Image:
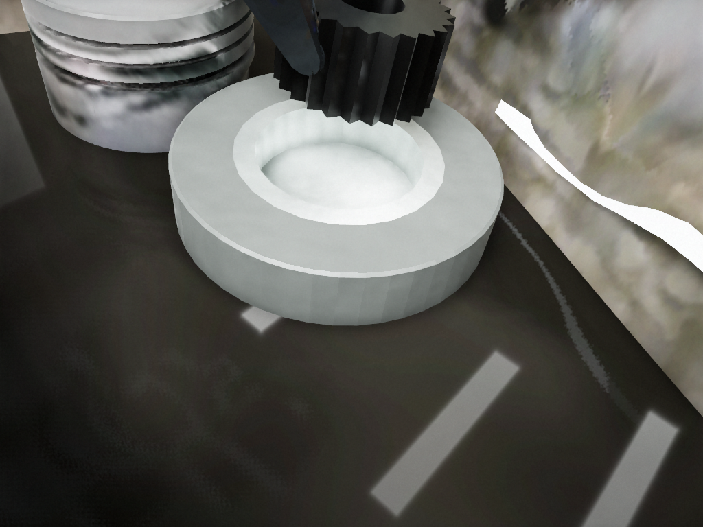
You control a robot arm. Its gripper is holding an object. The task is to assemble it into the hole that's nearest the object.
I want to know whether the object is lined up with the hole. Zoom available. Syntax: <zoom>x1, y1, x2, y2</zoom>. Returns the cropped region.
<zoom>170, 0, 510, 340</zoom>
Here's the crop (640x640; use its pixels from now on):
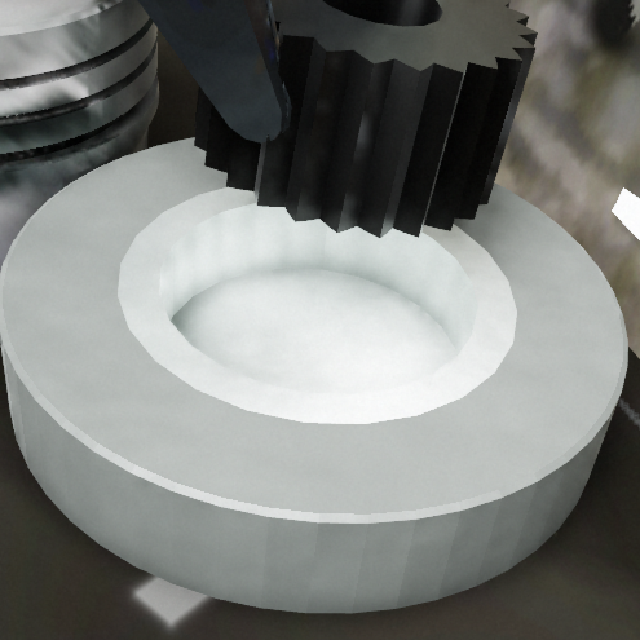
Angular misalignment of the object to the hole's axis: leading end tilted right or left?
Left
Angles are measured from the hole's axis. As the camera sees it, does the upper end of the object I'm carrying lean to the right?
Yes
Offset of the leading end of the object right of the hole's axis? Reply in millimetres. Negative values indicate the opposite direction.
1.1
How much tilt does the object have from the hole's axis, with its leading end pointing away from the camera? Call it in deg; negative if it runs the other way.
-3.7
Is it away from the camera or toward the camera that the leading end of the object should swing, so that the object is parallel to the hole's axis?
Away
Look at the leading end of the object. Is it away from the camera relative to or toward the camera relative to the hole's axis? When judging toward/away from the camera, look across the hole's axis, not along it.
Away
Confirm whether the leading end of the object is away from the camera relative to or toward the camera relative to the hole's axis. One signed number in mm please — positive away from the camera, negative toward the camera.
7.2
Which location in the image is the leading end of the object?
(344, 156)
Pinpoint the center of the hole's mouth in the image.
(320, 287)
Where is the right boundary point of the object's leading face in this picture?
(490, 187)
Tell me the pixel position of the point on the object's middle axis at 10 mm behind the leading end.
(359, 83)
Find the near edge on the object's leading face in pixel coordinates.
(336, 233)
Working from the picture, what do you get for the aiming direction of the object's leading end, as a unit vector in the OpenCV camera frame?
[-0.19, 0.72, 0.67]
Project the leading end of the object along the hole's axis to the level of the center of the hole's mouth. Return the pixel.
(332, 258)
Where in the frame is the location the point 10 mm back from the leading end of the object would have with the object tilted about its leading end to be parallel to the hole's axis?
(353, 84)
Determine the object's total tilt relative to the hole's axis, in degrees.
5.9
